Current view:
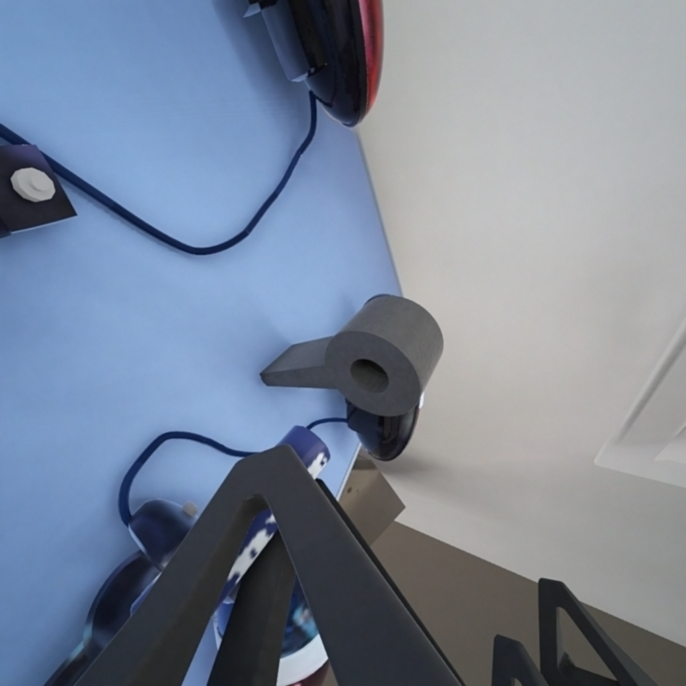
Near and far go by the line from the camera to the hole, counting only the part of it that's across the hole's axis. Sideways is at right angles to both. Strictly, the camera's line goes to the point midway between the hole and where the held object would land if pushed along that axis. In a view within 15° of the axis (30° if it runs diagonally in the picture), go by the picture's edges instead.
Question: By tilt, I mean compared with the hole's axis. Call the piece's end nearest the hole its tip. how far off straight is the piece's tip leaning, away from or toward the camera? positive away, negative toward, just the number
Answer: -9°
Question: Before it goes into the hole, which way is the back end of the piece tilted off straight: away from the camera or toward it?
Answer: The back end is tilted 9° away from the camera.
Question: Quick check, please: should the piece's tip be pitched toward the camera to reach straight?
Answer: No
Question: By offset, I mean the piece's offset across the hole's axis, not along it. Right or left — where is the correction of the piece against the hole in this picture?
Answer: Right
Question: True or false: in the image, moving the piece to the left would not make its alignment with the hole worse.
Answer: False
